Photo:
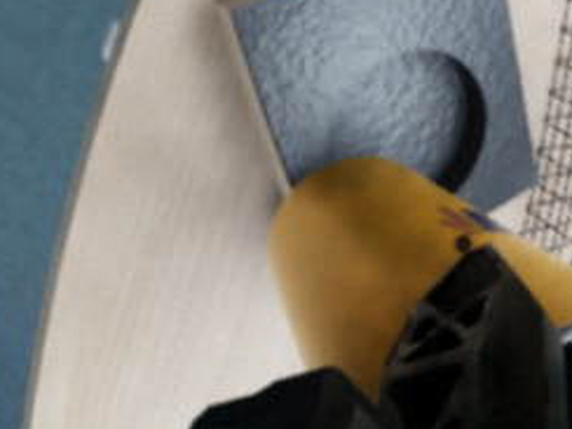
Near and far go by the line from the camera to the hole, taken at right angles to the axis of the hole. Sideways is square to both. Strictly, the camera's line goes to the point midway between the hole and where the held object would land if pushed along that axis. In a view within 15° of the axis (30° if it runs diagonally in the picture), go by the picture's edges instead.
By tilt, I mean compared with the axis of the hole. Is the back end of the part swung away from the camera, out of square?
No
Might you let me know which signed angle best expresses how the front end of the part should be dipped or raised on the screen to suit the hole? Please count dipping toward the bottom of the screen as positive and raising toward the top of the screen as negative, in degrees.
+3°
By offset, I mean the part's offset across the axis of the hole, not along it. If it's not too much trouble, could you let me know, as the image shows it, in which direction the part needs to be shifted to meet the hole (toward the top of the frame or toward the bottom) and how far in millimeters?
Toward the top of the frame, 36.6 mm
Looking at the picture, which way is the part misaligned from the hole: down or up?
Down
